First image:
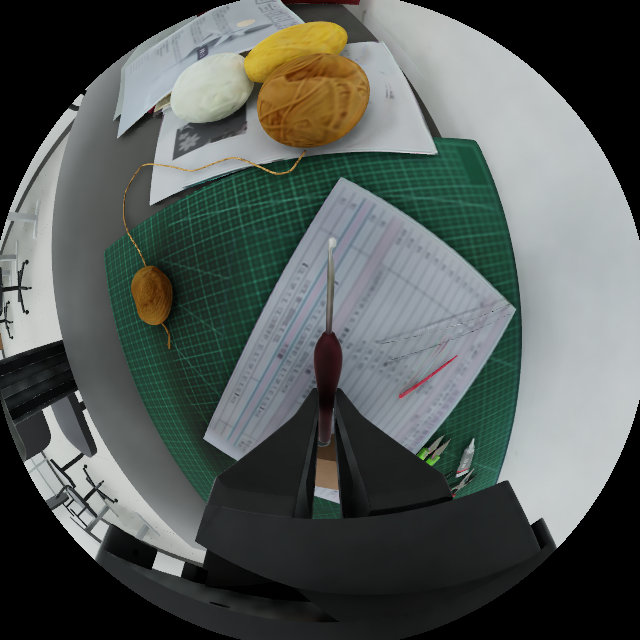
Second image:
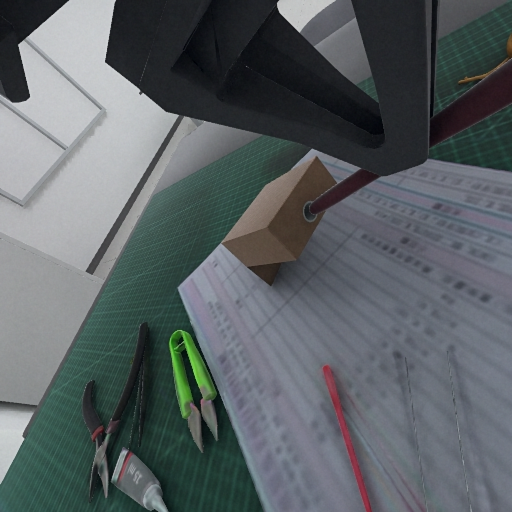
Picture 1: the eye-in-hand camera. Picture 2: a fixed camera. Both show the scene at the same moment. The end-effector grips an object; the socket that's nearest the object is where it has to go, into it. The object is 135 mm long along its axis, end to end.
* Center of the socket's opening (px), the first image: (321, 440)
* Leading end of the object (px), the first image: (324, 440)
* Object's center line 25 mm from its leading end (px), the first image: (325, 425)
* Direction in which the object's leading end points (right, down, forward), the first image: [0.00, 0.79, 0.61]
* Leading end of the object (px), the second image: (312, 209)
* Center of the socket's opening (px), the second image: (310, 211)
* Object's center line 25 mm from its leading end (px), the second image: (344, 189)
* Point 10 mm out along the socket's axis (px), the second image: (324, 206)
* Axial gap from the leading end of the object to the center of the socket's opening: 4.3 mm
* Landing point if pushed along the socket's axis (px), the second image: (306, 211)
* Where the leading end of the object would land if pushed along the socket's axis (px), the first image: (324, 443)
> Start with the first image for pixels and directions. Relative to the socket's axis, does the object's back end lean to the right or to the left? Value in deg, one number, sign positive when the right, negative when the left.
0.4
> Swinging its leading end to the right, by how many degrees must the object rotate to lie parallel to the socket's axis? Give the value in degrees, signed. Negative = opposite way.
0.4
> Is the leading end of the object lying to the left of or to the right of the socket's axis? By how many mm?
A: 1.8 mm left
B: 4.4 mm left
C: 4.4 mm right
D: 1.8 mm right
D
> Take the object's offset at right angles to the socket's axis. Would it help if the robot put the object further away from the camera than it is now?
Yes
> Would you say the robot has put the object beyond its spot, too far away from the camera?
No
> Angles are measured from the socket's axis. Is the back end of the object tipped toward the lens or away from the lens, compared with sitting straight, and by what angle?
Toward the lens, 12.1°
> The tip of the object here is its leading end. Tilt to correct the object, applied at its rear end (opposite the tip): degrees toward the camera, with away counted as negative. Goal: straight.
-12.1°
